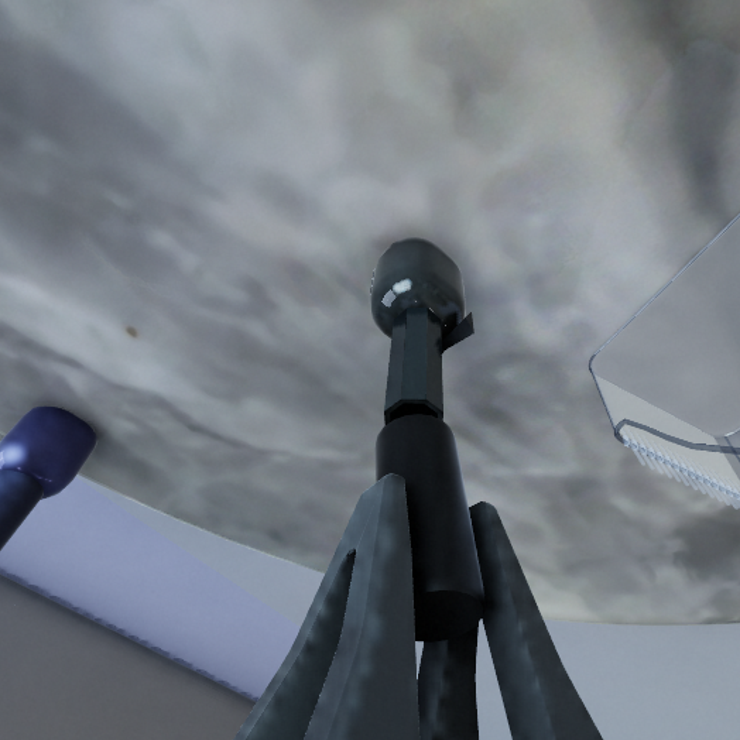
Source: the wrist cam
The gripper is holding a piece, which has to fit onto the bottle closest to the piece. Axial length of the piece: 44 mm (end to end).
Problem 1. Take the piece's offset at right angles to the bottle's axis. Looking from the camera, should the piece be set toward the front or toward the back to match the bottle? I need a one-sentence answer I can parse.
It should be set toward the front.

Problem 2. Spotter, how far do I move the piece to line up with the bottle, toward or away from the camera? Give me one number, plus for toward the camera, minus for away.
+4.5 mm

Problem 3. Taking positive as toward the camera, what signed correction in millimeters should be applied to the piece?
+4.5 mm

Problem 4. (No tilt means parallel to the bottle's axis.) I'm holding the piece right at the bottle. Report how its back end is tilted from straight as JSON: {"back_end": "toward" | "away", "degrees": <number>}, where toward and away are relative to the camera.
{"back_end": "toward", "degrees": 4}

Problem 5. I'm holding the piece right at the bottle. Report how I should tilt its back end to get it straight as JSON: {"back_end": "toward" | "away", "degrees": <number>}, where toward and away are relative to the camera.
{"back_end": "away", "degrees": 4}

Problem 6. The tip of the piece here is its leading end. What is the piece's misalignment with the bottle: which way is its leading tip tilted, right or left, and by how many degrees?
Left, 6 degrees

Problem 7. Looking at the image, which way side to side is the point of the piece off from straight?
Left
